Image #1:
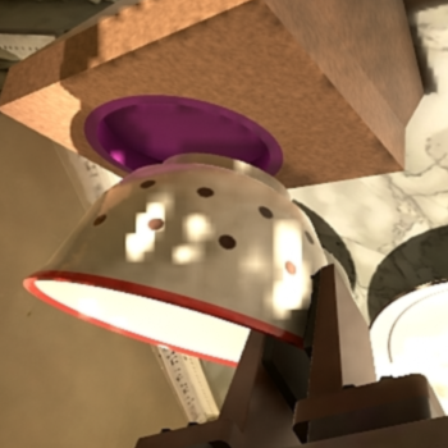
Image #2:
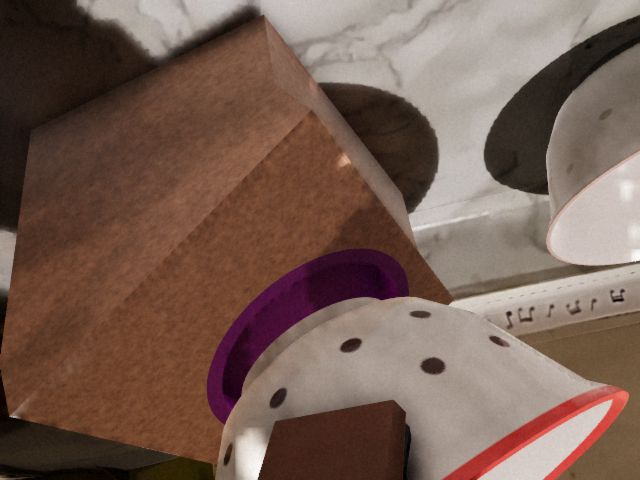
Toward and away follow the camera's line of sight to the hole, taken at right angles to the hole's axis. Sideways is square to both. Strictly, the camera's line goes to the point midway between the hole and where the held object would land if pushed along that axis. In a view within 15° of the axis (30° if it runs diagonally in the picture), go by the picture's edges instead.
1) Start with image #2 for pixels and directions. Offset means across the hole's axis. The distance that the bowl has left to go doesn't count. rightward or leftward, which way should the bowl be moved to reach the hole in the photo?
rightward

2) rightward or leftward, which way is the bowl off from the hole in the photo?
leftward

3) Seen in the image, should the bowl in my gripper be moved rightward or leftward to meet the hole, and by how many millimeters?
Rightward, 1.6 mm

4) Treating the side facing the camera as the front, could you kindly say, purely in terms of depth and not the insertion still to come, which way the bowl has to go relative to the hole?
Toward the back

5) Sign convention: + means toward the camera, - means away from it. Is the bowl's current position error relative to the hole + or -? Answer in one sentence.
The error is +.

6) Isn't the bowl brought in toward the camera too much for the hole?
Yes

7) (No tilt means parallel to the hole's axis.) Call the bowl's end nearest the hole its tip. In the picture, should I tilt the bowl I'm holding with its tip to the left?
Yes

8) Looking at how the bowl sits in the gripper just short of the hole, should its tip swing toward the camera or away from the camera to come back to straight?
Its tip should swing 6.0° away from the camera.

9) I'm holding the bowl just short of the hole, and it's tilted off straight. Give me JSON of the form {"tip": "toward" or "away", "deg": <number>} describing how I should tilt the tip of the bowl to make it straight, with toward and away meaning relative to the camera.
{"tip": "away", "deg": 6.0}
